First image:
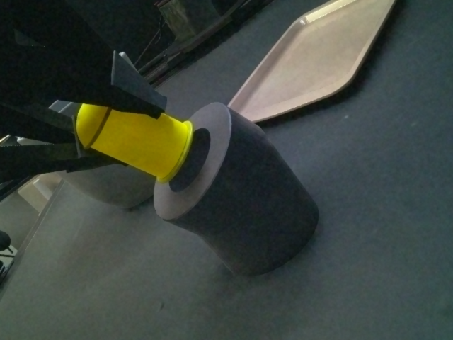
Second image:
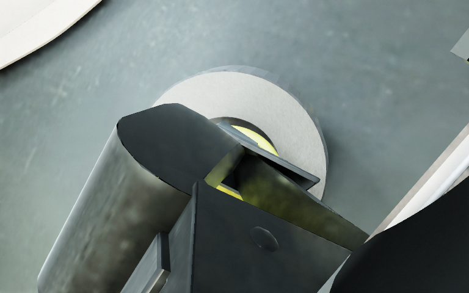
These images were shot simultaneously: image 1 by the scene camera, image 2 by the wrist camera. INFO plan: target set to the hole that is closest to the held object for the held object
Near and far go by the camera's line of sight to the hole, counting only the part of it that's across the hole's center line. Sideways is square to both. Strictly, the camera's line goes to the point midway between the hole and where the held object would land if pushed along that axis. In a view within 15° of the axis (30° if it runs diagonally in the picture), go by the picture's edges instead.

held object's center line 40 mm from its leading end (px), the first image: [101, 117]
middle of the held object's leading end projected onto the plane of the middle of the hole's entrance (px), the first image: [190, 160]
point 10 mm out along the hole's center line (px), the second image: [221, 179]

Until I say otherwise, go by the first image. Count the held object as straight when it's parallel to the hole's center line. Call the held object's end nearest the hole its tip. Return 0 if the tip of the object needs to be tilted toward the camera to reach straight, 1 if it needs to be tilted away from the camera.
1

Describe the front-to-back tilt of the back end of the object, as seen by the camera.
Leaning away from the camera

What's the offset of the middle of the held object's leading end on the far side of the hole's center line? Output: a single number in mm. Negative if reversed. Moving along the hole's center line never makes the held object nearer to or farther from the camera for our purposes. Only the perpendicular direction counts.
-2.9

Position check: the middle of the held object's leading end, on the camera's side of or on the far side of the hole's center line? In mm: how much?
camera's side, 2.9 mm
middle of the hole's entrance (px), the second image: [226, 170]
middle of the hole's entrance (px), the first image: [188, 159]
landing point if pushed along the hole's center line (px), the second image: [235, 169]
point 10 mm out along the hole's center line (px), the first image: [172, 151]
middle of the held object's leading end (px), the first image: [176, 152]
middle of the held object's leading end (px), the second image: [231, 177]
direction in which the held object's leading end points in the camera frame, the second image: [0.21, -0.28, 0.94]
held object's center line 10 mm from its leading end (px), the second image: [223, 188]
